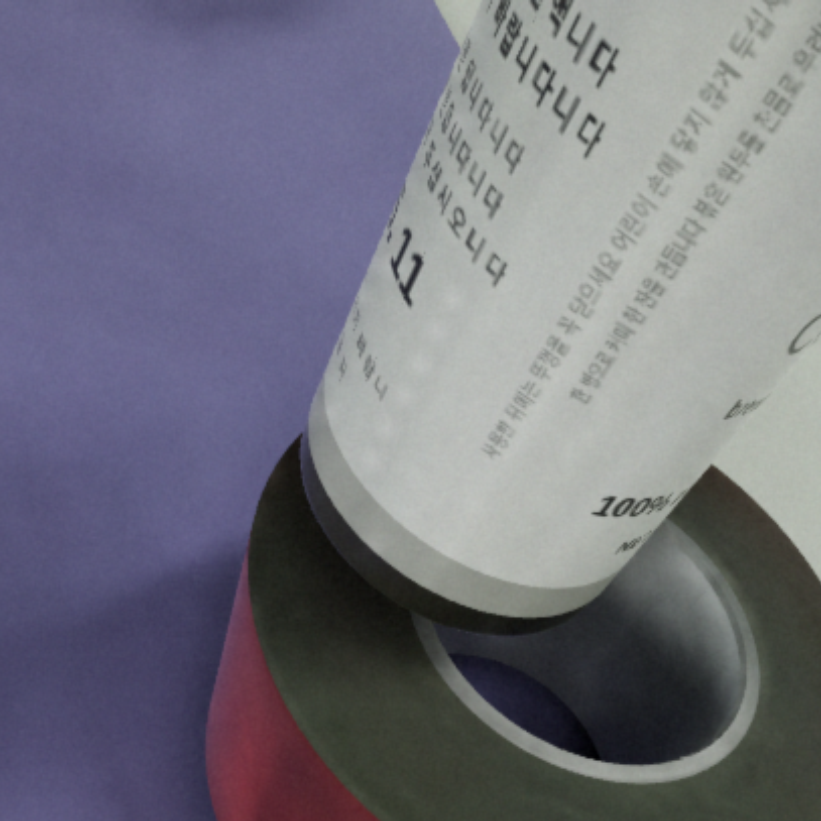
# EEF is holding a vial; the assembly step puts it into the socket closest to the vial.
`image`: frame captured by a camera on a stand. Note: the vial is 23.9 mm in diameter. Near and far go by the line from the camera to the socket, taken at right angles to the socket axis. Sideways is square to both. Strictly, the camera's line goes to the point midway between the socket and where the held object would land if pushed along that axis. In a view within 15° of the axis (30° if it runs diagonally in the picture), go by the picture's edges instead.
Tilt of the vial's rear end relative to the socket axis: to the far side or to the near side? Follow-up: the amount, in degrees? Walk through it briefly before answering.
If it were straight, the vial would be seen about 47° from end-on
It's seen about 49° from end-on
Its rear end leans 49 - 47 = 2° to the far side, so its bottom points to the near side
So: far side, 2 degrees
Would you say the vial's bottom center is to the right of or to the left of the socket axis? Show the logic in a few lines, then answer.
Bottom at [454, 511], socket at [593, 611]
Gap along the axis ≈ 3.1 mm
Pushed straight in, it lands at [441, 538]
Its miss has a component of 168.0 px left
Scale that way ≈ 13.25 px/mm
Offset = 168.0 / 13.25 = 12.7 mm
So: left
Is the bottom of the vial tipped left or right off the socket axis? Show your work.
Bottom at [454, 511]
30 mm back along its center line: [686, 139]
If it were straight, that would be at [642, 119]
The difference has a component of 46.5 px right
At about 19.79 px/mm, that's 46.5 / 19.79 = 2.3 mm
Its rear end leans asin(2.3 / 30) = 4° that way, so its bottom points left
So: left
